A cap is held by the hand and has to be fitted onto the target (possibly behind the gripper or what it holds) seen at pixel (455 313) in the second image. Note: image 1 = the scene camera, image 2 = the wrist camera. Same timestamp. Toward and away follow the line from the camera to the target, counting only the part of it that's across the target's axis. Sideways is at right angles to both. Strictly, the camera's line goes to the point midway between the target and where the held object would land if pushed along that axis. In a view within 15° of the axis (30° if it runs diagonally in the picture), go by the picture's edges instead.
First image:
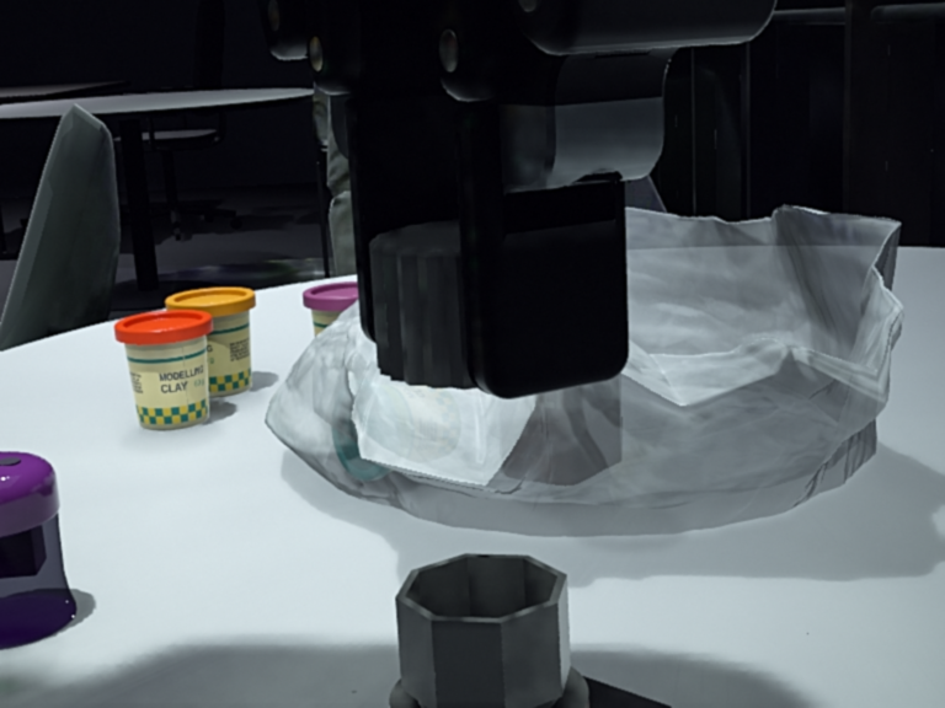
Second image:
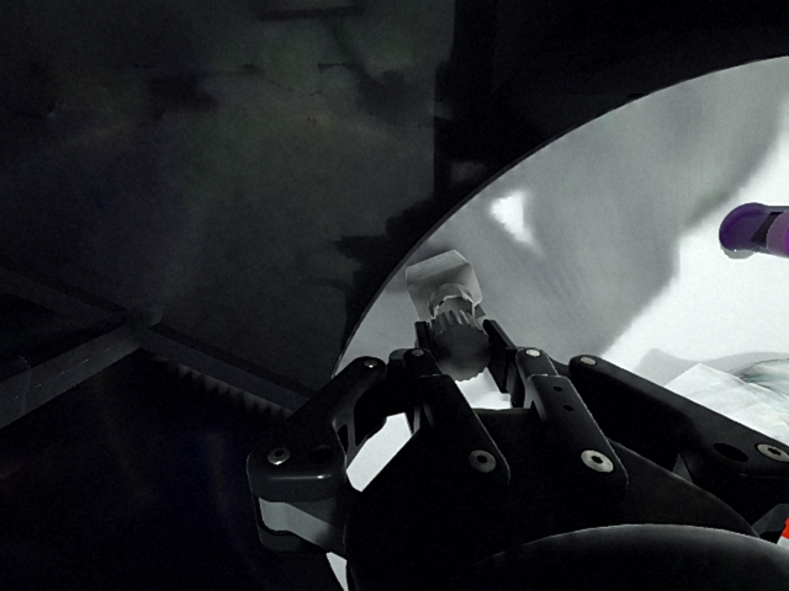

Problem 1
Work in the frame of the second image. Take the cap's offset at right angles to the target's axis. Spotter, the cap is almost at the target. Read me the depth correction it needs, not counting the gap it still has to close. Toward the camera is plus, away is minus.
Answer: -4 mm
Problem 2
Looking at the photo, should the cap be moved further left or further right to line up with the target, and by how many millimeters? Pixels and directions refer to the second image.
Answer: Further right, 7 mm
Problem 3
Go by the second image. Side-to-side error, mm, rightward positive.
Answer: -7 mm
